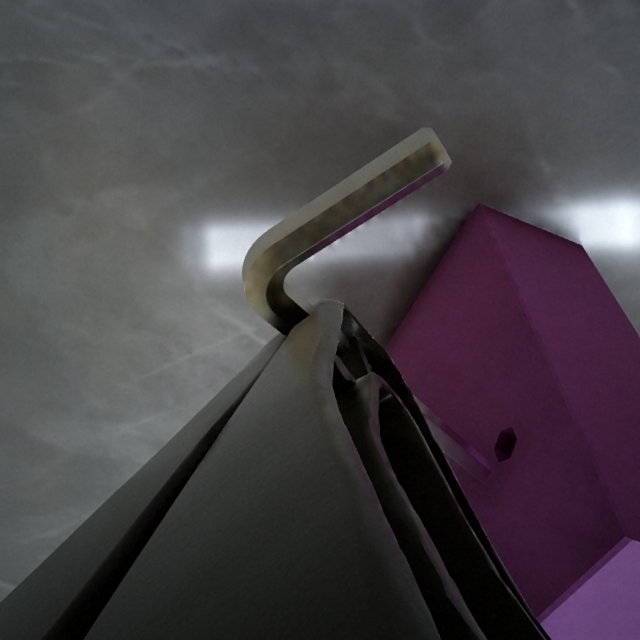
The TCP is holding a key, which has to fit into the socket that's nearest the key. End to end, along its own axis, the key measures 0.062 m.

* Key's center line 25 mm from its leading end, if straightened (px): [334, 430]
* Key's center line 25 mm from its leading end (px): [406, 408]
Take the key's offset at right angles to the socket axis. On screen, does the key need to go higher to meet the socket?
Yes
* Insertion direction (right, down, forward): [0.91, 0.30, 0.28]
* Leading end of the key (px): [478, 472]
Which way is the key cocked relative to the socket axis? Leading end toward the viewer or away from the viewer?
Away
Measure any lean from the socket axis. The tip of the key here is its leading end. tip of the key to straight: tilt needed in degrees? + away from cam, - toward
-31.8°
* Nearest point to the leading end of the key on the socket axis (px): [485, 438]
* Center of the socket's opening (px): [505, 444]
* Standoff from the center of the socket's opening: 4 mm
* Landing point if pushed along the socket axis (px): [499, 478]
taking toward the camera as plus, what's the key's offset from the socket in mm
+1 mm
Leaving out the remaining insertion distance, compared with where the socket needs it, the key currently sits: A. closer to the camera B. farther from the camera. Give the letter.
A
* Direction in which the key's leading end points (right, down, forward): [0.53, 0.48, 0.70]
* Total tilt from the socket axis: 34.2 degrees
